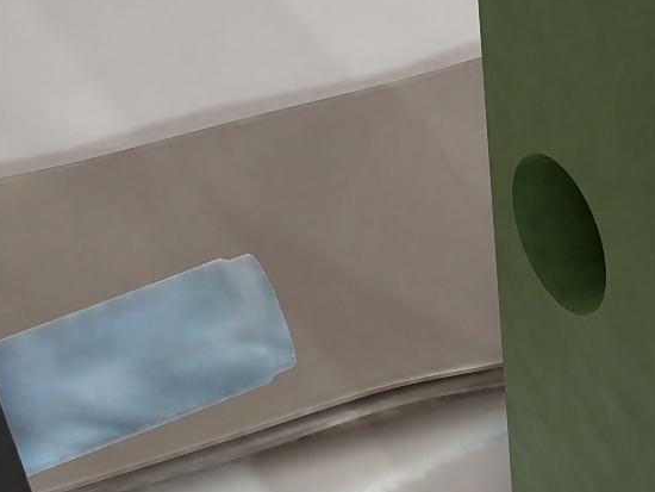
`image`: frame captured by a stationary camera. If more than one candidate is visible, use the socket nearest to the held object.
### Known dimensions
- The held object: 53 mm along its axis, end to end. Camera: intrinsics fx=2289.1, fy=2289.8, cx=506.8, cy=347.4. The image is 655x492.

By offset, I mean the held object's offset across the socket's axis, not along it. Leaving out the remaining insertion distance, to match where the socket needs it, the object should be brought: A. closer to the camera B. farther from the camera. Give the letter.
B
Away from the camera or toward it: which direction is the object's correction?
Away from the camera.
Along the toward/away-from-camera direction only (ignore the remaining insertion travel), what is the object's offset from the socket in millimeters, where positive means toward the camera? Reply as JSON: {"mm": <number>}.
{"mm": 5.5}
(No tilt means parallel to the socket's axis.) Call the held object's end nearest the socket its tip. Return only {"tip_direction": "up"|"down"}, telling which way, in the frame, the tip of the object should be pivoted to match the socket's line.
{"tip_direction": "down"}
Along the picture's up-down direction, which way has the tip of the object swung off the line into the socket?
Upward
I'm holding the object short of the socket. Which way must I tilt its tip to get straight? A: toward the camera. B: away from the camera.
B
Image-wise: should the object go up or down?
Down
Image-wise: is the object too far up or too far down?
Too far up
